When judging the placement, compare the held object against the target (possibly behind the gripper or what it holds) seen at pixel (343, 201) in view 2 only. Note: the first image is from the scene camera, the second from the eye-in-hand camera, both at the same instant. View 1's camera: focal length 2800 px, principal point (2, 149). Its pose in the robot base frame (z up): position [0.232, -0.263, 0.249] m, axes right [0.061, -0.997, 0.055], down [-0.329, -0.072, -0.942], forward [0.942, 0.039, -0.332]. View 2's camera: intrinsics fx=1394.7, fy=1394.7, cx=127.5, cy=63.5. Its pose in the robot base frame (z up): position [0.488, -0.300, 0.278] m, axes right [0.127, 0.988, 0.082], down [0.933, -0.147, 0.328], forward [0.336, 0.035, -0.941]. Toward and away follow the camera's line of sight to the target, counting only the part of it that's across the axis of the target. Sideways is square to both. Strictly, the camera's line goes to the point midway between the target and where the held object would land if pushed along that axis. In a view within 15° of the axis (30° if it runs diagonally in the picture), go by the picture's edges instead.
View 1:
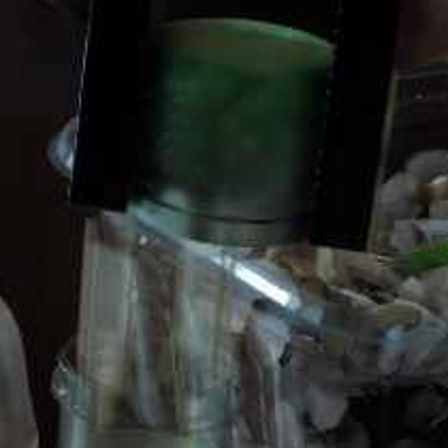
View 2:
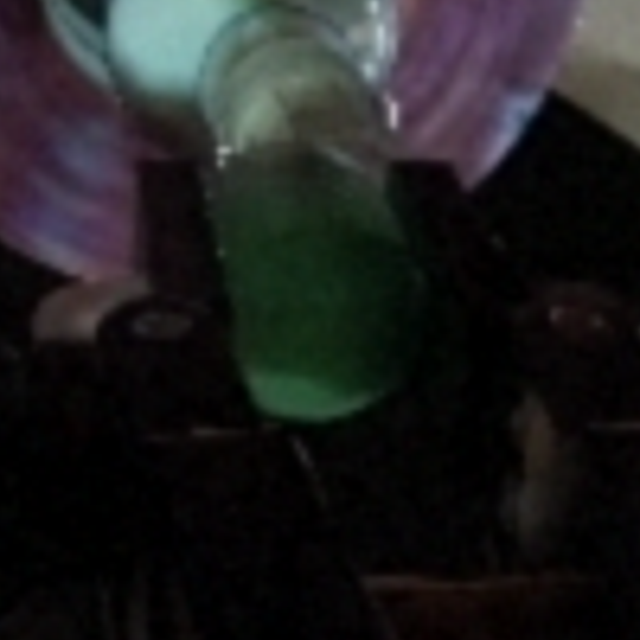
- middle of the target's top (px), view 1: (160, 234)
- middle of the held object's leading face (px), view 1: (225, 213)
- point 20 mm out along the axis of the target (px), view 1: (172, 85)
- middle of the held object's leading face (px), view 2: (284, 231)
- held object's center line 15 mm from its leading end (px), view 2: (306, 292)
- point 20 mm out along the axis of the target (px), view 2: (383, 276)
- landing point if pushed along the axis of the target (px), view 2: (280, 221)
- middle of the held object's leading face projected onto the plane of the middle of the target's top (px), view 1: (223, 235)
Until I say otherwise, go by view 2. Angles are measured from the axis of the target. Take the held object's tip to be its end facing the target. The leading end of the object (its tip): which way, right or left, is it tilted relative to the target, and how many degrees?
Right, 2°
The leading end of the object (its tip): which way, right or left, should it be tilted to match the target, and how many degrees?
Left, 2°
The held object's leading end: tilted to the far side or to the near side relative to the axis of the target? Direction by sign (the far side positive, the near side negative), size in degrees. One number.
0
